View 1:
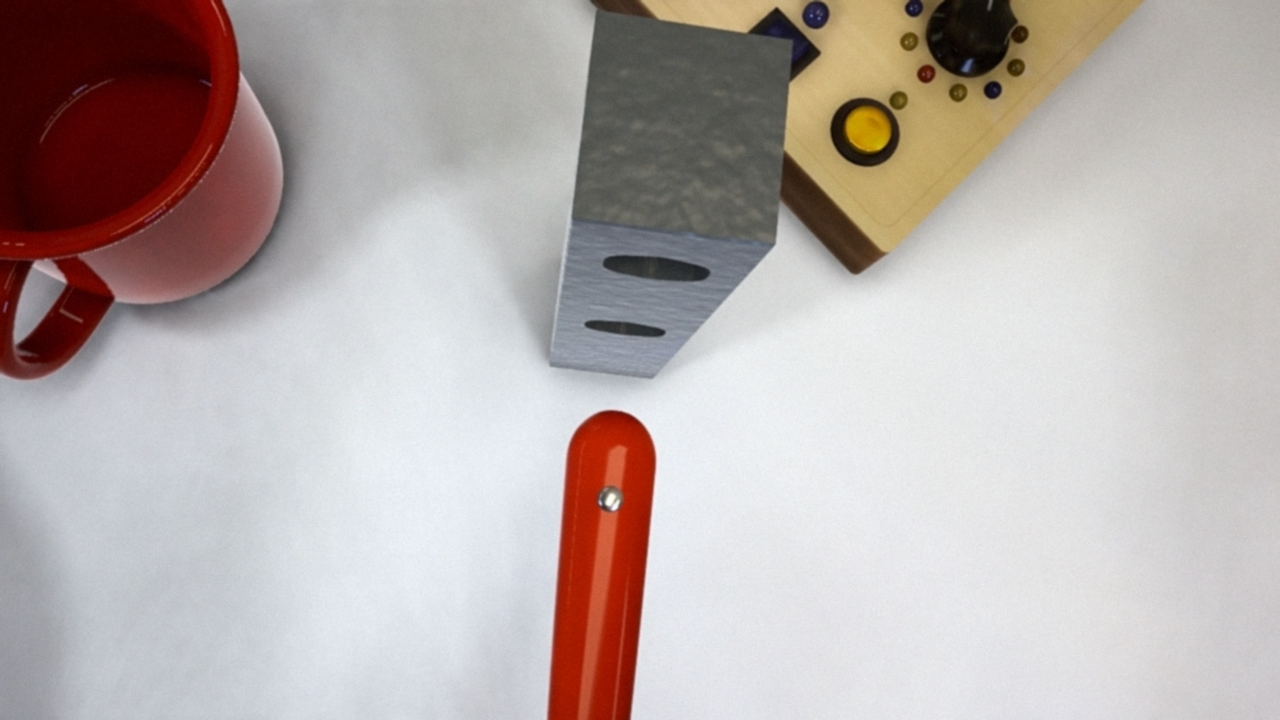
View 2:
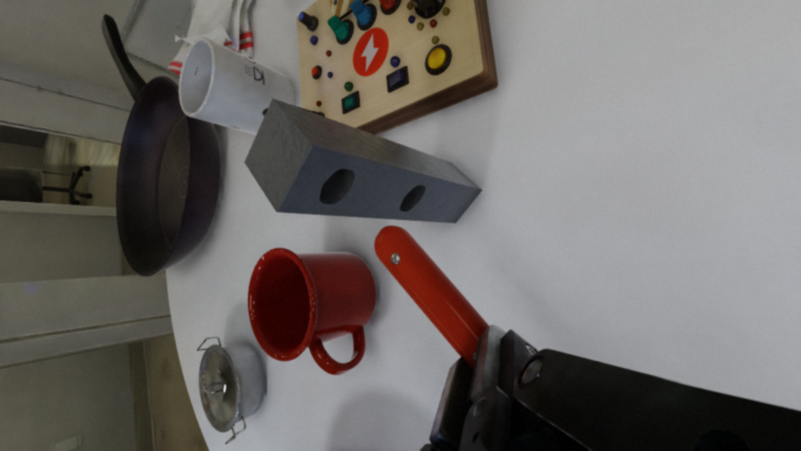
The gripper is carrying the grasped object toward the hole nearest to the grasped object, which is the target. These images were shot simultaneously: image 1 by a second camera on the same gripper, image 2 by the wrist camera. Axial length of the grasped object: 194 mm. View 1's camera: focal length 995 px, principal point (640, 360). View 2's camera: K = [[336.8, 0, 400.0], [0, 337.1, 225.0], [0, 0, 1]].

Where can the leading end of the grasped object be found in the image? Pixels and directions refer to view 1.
(615, 410)
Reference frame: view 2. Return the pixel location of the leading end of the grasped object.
(381, 231)
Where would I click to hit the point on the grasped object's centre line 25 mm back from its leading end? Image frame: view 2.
(414, 270)
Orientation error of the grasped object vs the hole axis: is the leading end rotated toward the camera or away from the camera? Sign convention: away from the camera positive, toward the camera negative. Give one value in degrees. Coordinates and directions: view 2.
1
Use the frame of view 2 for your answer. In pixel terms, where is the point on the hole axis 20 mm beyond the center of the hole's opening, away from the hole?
(360, 215)
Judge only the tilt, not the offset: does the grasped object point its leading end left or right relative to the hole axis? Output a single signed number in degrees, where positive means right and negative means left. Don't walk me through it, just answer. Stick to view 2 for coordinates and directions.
-1
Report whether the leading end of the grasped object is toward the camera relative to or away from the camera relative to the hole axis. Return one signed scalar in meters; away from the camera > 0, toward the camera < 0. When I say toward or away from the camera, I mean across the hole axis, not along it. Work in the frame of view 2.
0.0124
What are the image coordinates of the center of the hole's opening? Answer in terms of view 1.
(656, 268)
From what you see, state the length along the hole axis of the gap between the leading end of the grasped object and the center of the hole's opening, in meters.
0.0262
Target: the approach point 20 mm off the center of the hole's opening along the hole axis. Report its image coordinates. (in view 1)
(645, 372)
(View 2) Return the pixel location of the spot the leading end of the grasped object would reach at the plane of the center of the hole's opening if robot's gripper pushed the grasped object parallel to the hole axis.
(351, 196)
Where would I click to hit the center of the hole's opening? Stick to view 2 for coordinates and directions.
(337, 187)
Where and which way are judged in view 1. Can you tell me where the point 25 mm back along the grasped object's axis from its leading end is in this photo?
(603, 539)
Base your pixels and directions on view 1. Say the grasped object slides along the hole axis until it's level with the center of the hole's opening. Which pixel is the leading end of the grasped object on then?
(629, 281)
